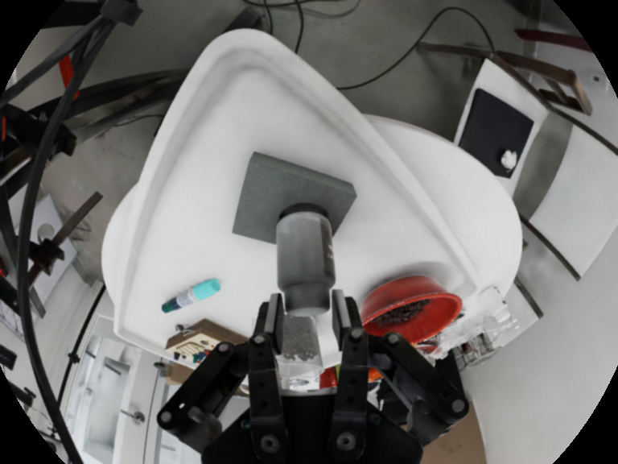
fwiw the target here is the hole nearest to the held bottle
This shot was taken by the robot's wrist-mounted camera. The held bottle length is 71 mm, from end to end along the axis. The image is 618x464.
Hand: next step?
Tilt the held bottle's rear end 16 deg nearer to the camera, pivoting on its leading end. Move the held bottle 3.3 mm further from the camera. Then push it straight in.
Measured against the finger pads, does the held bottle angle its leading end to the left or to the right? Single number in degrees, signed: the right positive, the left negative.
0
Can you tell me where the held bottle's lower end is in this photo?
(303, 226)
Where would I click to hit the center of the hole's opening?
(303, 223)
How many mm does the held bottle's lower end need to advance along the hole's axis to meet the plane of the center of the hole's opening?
7.9 mm
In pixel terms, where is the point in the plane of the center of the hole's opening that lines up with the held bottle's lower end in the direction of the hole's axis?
(303, 220)
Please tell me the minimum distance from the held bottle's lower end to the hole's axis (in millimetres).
3.3
